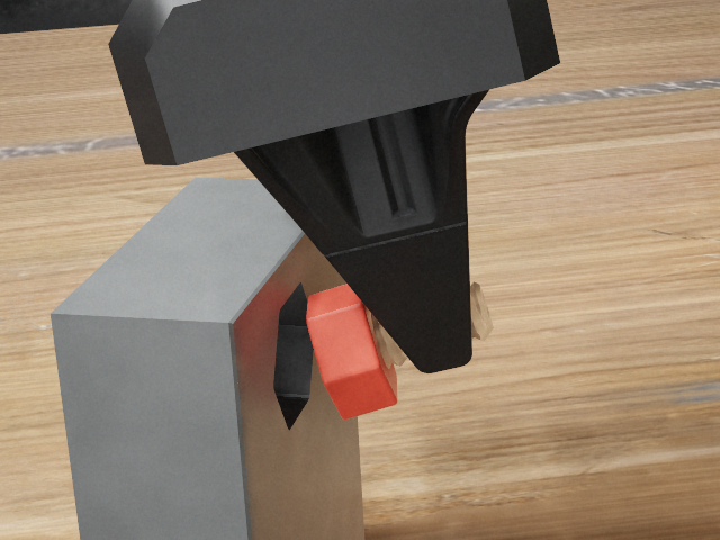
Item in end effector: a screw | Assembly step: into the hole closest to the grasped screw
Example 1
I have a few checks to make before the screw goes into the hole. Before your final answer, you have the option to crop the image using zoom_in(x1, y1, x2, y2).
zoom_in(180, 180, 490, 490)
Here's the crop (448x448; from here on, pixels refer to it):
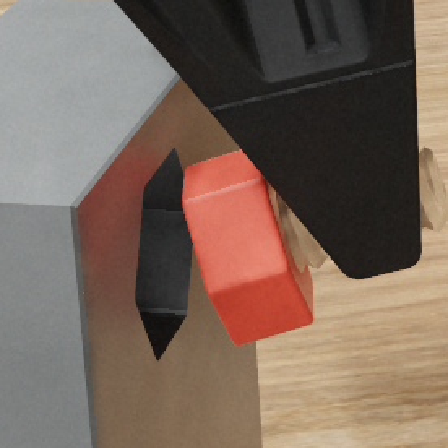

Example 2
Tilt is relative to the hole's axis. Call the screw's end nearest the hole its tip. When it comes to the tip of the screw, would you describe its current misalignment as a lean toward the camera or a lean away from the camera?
Toward

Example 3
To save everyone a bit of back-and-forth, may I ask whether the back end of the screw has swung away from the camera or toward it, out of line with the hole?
Away

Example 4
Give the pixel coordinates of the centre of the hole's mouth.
(166, 253)

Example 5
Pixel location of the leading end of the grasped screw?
(208, 256)

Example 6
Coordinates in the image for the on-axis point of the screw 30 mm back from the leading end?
(408, 195)

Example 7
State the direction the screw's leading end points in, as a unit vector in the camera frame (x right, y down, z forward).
[-0.95, 0.30, 0.11]

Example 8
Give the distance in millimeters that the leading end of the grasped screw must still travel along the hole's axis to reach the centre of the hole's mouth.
6 mm

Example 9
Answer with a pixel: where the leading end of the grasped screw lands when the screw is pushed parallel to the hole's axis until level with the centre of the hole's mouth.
(166, 254)
